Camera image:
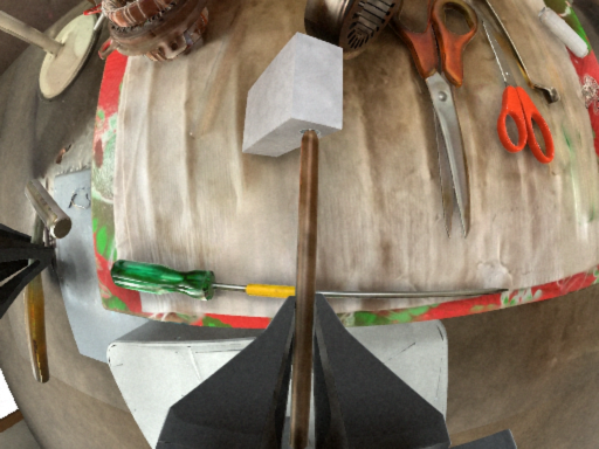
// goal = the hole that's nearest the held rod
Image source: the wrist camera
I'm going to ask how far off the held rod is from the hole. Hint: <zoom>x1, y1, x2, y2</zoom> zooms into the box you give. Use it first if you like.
<zoom>250, 100, 370, 220</zoom>
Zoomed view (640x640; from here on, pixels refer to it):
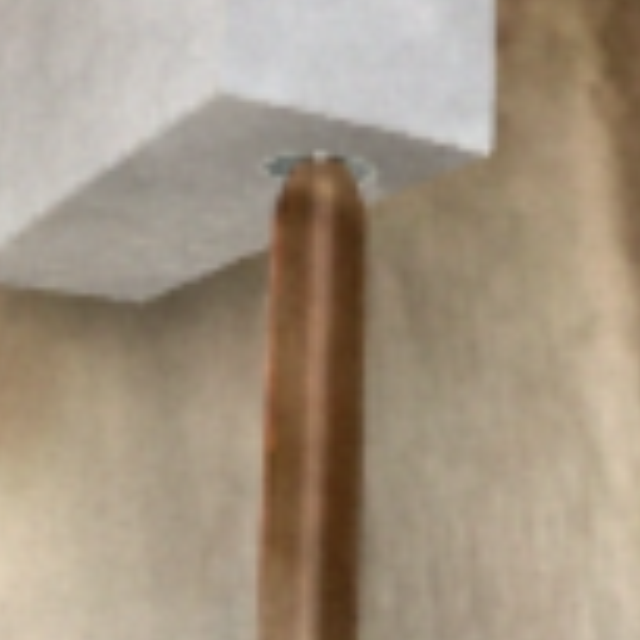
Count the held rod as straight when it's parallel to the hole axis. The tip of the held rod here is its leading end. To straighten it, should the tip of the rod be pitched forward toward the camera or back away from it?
The tip should be pitched forward toward the camera.
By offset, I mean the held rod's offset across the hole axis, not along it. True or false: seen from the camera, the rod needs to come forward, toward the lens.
False
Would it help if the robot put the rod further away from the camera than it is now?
Yes
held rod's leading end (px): (321, 176)
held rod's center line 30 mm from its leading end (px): (312, 470)
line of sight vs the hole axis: 73 deg
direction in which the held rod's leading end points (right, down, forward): [0.04, -0.98, 0.22]
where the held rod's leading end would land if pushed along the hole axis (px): (322, 146)
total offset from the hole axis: 7.8 mm
